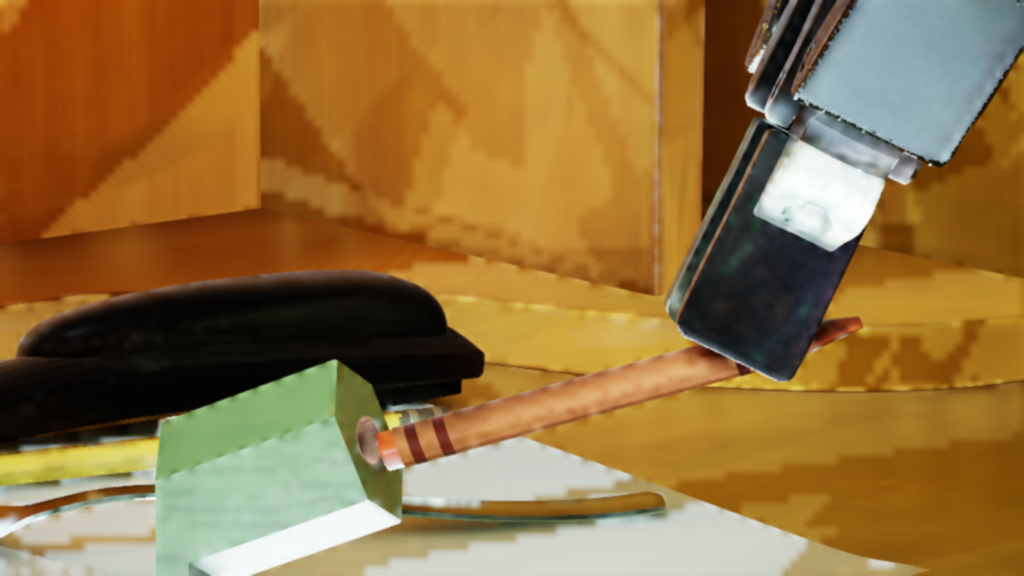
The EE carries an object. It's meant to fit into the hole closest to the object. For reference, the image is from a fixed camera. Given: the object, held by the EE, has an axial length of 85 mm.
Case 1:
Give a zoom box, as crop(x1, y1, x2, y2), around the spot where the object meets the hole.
crop(340, 236, 680, 576)
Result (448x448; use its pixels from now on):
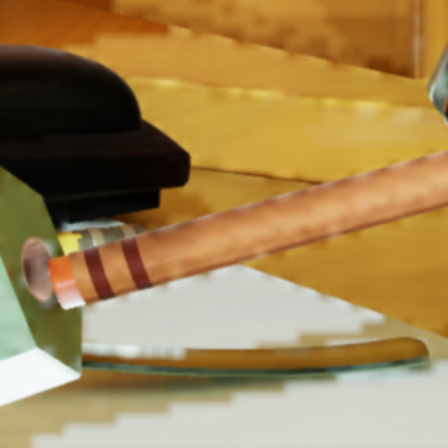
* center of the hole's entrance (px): (39, 269)
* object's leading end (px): (53, 285)
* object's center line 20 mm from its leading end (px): (203, 244)
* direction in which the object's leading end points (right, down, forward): [-0.96, 0.26, -0.01]
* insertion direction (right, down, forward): [-0.91, 0.33, 0.25]
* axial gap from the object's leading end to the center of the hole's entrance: 0.20 cm
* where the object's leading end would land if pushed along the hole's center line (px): (39, 290)
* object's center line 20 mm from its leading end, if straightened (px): (194, 235)
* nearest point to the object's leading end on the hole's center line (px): (53, 264)

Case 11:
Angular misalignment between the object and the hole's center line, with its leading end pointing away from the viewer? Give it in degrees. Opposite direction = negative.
-15

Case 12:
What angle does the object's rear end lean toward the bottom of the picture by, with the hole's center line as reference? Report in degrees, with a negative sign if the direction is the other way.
4

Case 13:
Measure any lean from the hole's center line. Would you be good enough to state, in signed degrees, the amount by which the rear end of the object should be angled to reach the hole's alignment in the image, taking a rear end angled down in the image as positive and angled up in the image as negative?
-4°

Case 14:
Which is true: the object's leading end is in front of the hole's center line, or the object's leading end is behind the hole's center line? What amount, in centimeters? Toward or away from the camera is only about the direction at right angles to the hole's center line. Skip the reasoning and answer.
in front, 0.28 cm

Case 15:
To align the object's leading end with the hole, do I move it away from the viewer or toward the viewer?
away
